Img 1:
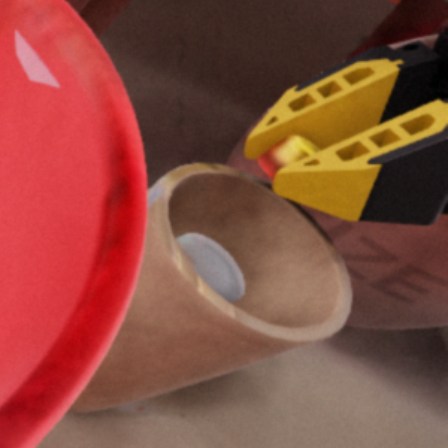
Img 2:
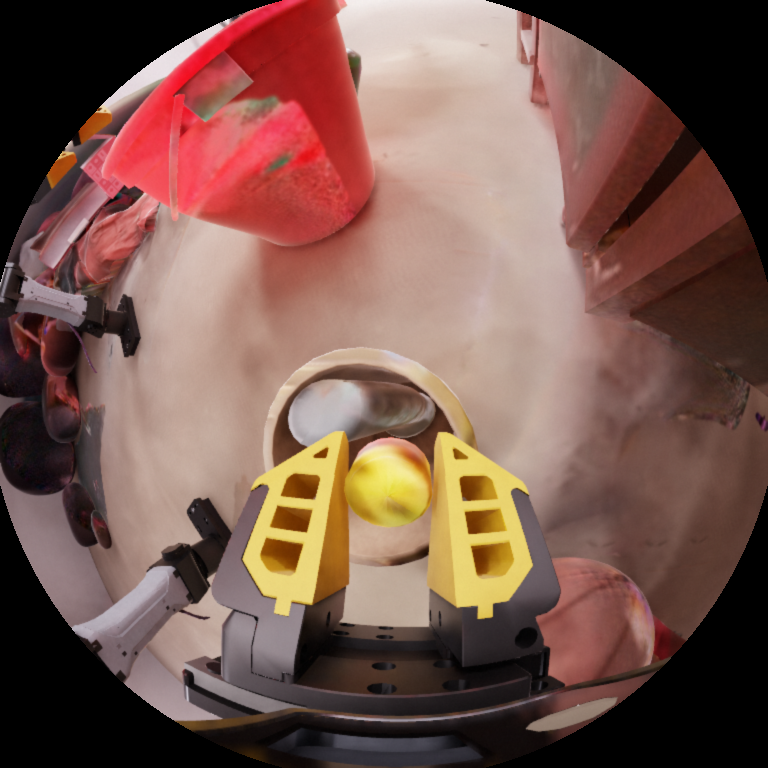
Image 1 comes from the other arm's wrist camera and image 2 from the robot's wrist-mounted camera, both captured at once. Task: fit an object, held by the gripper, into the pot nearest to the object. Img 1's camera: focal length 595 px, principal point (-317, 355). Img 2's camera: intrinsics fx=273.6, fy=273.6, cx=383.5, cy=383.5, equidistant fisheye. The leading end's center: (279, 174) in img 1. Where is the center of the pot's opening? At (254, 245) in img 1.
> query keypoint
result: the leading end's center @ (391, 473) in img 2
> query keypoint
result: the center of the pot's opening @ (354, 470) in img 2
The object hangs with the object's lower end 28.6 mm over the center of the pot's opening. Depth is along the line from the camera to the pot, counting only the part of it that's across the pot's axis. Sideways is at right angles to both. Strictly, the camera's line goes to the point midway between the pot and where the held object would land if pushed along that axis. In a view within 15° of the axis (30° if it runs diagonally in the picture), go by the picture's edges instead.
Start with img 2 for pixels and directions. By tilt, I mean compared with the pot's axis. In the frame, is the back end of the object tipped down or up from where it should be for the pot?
down

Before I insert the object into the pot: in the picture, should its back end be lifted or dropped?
Lifted

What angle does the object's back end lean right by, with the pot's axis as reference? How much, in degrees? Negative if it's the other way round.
10

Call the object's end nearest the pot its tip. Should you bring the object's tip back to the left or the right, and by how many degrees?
The right, 10°

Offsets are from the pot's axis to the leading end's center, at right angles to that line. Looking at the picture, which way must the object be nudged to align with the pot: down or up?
Down

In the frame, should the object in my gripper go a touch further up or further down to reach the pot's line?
down
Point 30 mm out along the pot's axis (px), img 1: (309, 214)
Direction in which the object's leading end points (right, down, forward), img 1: [-0.33, 0.50, 0.80]
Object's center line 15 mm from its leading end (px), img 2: (387, 493)
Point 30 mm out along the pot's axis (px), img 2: (329, 489)
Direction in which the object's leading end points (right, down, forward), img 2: [0.11, -0.15, 0.98]
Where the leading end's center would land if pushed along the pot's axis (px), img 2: (405, 455)
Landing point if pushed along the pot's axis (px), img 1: (230, 205)

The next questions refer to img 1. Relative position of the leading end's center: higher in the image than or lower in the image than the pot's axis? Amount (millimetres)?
Higher, 27 mm

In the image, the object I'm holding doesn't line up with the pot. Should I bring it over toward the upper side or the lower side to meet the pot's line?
lower
